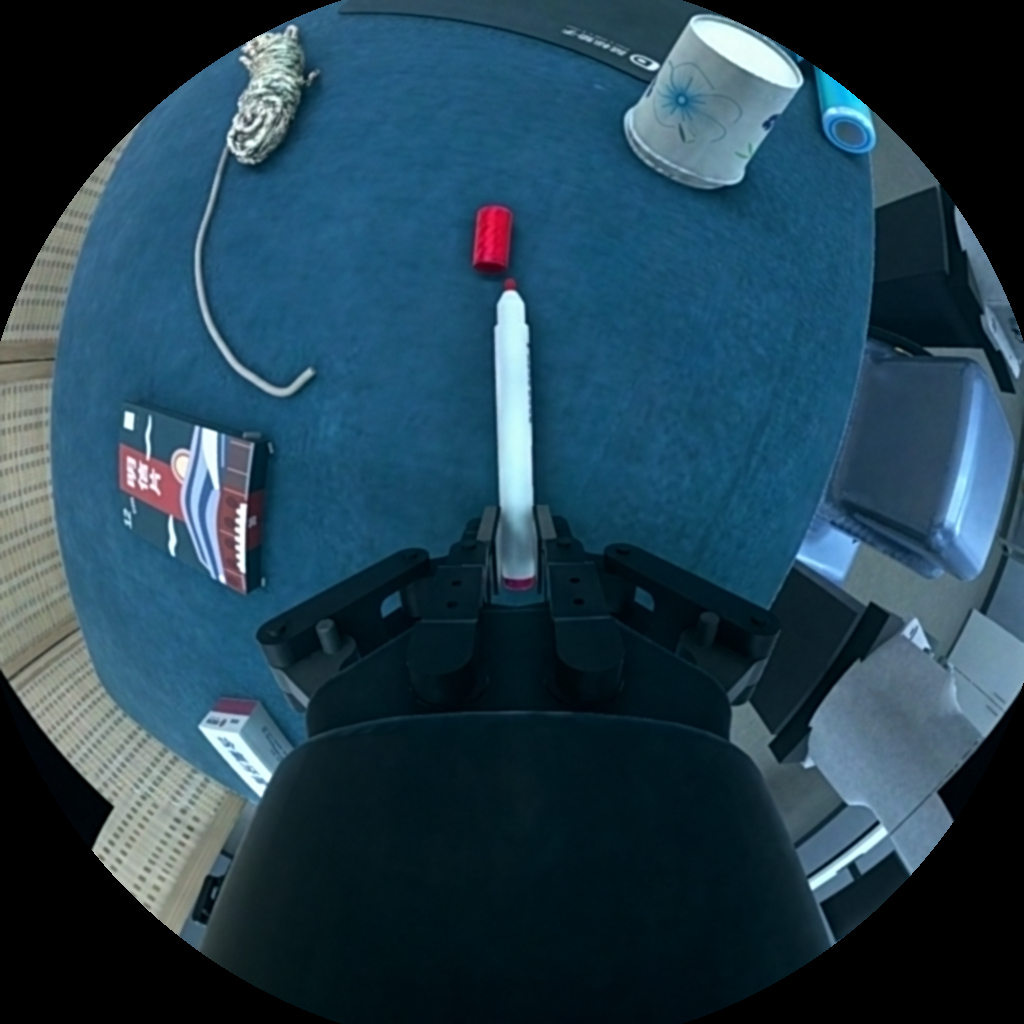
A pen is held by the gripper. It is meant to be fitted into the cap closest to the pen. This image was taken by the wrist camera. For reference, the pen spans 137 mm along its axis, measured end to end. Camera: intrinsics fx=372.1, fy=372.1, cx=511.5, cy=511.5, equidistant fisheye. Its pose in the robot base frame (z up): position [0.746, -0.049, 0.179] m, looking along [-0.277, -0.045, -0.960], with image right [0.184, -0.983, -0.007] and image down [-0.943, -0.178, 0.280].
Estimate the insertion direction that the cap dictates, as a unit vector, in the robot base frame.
[0.99, 0.12, 0.00]
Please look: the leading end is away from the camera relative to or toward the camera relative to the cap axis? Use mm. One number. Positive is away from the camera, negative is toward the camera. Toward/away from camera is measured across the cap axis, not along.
-5.4
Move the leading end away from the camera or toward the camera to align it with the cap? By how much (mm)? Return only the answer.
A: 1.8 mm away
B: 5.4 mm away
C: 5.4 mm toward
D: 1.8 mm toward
B
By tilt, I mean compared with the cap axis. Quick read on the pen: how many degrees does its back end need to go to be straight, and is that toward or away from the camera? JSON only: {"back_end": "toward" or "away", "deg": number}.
{"back_end": "away", "deg": 9.3}
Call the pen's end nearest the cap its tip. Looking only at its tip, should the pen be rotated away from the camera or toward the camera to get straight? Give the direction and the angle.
Toward the camera, 9.3°
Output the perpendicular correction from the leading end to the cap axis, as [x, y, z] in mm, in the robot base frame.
[-1.1, 9.6, -4.8]
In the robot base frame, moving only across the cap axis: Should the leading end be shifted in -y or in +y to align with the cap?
+y
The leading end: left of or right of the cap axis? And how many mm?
9.3 mm right
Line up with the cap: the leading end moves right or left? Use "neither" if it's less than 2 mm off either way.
left
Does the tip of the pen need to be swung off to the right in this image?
Yes.
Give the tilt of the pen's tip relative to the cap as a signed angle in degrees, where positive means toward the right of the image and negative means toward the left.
-4.7°
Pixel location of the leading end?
[509, 279]
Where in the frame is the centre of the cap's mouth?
[490, 268]
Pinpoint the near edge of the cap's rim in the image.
[490, 263]
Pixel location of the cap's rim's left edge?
[475, 267]
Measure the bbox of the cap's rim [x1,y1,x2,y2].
[475, 263, 504, 273]
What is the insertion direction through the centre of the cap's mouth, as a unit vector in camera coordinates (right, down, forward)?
[0.06, -0.96, -0.28]
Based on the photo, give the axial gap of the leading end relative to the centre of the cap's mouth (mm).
7.3
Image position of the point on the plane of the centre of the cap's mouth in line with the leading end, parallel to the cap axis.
[511, 265]
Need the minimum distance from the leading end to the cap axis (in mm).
10.8
